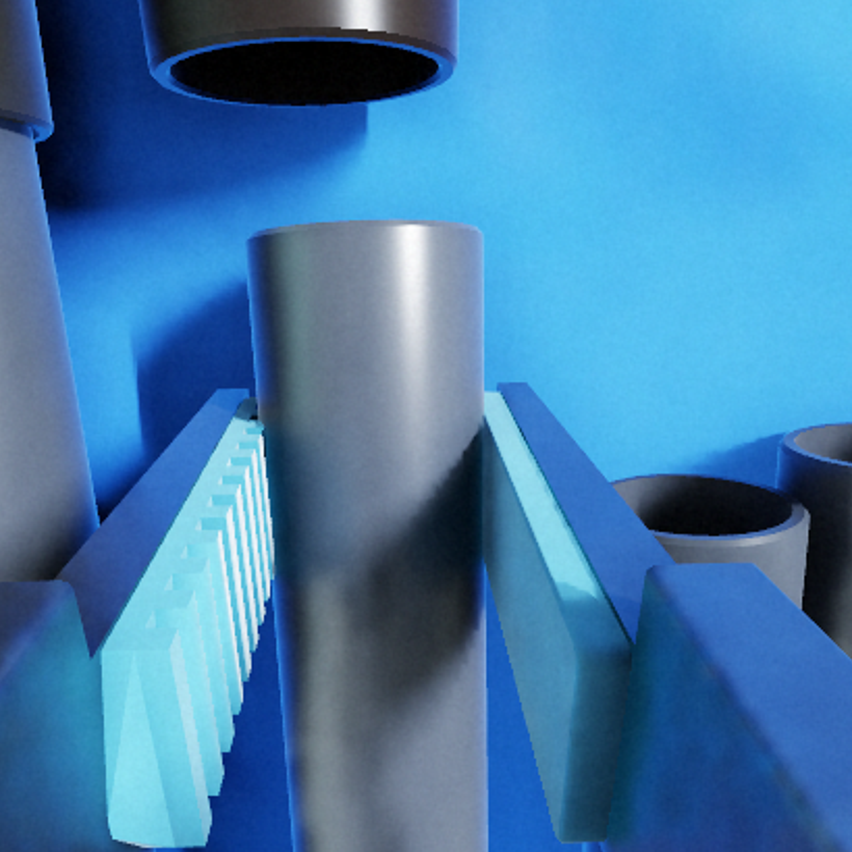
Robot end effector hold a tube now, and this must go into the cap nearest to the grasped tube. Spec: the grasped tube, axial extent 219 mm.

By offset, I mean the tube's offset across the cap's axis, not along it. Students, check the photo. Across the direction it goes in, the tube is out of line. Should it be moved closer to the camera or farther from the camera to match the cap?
Closer
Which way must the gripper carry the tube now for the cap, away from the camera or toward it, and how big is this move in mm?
Toward the camera, 1.8 mm.
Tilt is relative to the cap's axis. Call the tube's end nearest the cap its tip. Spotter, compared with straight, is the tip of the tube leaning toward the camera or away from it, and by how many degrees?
Away from the camera, 3.9°
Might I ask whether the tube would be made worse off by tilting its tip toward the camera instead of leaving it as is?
No
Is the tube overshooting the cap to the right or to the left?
right
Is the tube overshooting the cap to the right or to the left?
right
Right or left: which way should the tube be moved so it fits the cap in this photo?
left
